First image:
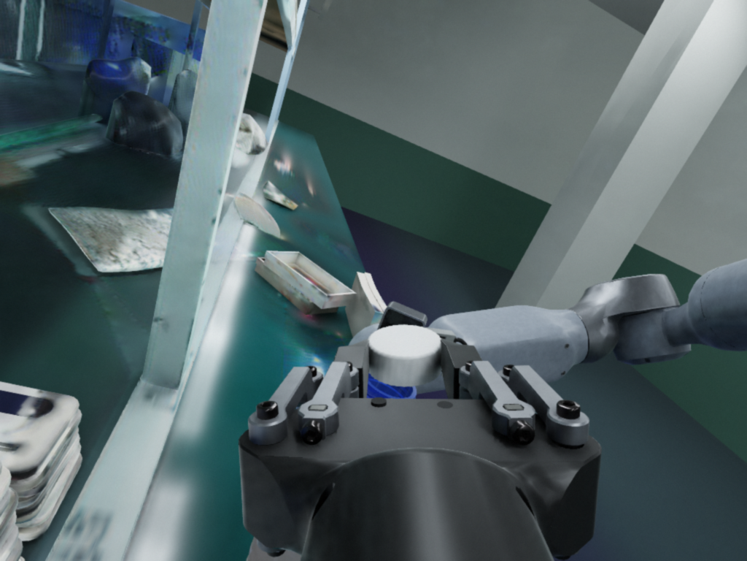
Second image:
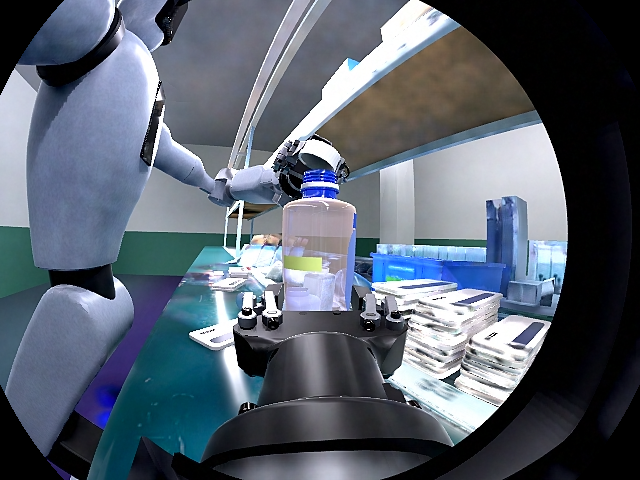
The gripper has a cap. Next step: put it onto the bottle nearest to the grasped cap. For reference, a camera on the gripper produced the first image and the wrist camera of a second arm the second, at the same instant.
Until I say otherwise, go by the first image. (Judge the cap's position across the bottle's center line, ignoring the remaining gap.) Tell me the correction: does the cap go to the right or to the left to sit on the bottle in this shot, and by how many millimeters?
To the left, 3.8 millimeters
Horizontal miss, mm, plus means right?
3.8 mm
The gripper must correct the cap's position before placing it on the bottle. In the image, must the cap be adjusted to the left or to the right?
To the left
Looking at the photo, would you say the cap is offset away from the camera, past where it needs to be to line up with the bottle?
Yes
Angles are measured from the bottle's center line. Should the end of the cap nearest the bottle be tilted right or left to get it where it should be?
left
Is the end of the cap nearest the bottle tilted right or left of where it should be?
right
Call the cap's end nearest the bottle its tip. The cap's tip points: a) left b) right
b
